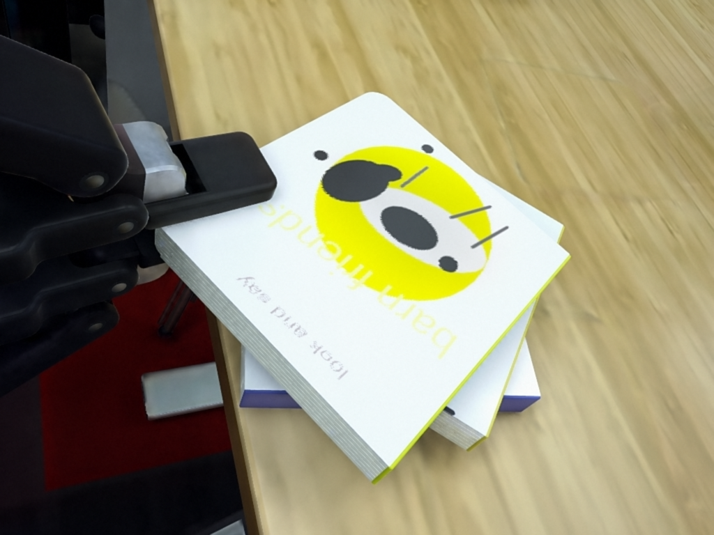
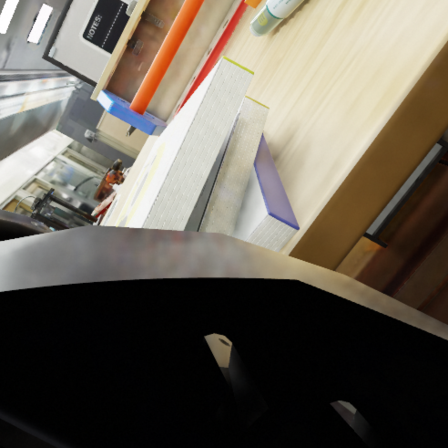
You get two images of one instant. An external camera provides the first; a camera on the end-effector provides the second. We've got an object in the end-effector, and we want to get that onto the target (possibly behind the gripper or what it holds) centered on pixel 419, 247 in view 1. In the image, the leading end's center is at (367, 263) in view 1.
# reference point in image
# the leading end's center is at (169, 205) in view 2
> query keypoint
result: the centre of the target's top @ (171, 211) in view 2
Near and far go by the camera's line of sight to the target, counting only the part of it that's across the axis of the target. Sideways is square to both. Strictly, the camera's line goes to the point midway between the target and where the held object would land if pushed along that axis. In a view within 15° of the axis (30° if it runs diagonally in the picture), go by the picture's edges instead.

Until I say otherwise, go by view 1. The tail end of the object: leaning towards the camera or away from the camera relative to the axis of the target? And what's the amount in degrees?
away, 2°

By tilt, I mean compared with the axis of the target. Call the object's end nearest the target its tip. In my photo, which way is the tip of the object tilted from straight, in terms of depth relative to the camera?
Toward the camera

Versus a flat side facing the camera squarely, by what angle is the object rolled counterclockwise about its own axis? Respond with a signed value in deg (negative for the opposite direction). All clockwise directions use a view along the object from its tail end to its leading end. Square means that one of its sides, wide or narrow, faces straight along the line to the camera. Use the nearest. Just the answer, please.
-17

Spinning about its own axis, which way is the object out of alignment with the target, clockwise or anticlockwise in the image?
It's out clockwise.

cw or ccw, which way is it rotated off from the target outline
cw

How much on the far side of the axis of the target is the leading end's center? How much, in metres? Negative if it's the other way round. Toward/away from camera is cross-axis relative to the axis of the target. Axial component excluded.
-0.024

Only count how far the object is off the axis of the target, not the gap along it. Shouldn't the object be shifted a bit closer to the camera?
No

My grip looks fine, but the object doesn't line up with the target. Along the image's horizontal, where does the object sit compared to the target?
To the left of it.

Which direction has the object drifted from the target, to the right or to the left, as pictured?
It has drifted to the left.

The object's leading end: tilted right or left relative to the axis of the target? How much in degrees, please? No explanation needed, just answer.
0°

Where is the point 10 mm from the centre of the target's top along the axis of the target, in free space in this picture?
(430, 230)

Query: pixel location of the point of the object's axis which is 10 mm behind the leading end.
(378, 244)

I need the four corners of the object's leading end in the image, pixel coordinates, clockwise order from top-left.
(136, 245), (364, 118), (550, 277), (372, 486)

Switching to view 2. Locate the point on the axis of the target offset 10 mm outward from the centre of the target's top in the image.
(154, 202)

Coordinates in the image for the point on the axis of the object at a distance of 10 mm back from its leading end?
(149, 195)

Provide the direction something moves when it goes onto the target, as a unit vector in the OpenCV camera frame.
[0.88, 0.46, 0.12]

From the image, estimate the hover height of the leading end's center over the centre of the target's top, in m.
0.008 m

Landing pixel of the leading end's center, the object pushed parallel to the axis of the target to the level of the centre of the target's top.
(185, 213)

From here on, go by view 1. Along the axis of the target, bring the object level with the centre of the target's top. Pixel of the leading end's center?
(359, 277)

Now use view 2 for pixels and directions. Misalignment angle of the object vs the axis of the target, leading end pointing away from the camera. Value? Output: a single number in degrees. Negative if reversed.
-1

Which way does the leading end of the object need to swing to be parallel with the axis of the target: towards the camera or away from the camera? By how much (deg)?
away, 1°

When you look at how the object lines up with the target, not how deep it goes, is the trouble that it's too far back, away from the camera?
No
